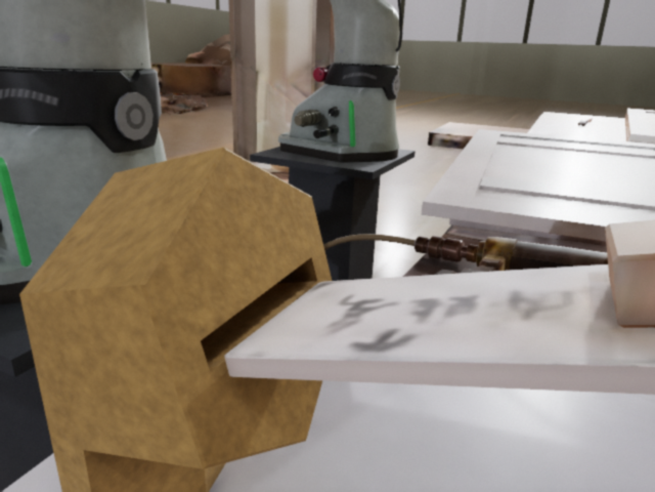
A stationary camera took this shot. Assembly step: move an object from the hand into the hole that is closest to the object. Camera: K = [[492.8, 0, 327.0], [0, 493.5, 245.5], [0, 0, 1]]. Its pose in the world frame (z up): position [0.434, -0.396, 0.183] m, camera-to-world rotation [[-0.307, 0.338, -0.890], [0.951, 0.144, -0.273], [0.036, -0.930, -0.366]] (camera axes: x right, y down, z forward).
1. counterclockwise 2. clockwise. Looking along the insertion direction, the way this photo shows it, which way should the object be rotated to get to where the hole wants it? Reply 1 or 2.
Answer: 1
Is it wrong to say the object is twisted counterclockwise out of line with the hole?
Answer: Yes
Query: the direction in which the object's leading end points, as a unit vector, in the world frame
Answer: [-0.11, -0.95, -0.28]
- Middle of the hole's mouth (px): x=269, y=305
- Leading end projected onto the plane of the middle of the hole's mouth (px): x=272, y=321
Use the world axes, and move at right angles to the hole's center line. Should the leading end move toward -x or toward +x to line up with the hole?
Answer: -x
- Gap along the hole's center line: 3 mm
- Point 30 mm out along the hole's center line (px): x=357, y=301
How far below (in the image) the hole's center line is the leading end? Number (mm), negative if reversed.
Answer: 5
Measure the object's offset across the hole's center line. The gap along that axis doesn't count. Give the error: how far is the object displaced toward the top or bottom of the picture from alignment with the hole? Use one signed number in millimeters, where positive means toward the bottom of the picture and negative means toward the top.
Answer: +5 mm
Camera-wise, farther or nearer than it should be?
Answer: Farther
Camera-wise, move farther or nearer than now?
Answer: Nearer
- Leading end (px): x=280, y=321
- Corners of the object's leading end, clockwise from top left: x=220, y=356, x=319, y=281, x=322, y=296, x=225, y=376
